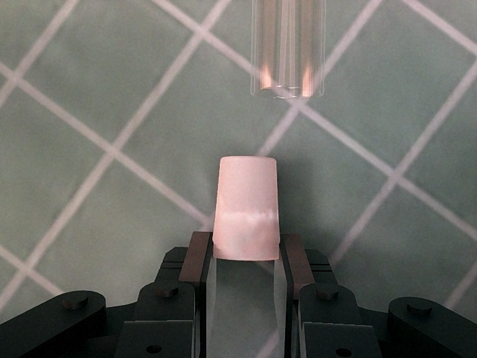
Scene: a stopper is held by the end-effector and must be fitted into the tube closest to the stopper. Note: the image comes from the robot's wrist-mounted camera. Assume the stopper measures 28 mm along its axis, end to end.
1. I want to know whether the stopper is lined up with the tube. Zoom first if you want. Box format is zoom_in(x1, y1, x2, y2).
zoom_in(140, 20, 380, 260)
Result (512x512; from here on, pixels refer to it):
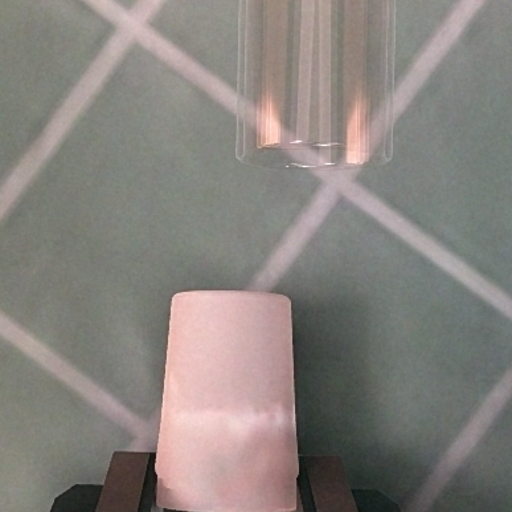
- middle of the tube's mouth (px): (313, 159)
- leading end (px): (231, 295)
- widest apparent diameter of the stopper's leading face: 119 px
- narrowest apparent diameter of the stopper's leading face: 11 px
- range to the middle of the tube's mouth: 14.5 cm
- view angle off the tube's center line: 82 degrees
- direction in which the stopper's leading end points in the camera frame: [0.03, -1.00, 0.05]
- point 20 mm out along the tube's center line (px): (310, 317)
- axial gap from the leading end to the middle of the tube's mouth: 17.3 mm
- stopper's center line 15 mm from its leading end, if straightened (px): (229, 407)
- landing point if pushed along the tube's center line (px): (234, 165)
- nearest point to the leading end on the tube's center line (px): (310, 295)
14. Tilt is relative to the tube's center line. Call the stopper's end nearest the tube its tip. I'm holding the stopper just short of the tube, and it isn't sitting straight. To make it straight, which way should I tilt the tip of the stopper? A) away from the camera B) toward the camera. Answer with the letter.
B
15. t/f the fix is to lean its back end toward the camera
false
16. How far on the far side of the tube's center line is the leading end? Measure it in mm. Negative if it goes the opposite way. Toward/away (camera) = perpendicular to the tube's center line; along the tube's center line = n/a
6.6
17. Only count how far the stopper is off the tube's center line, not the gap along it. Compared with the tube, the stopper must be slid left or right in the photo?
Right
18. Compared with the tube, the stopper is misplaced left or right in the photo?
Left
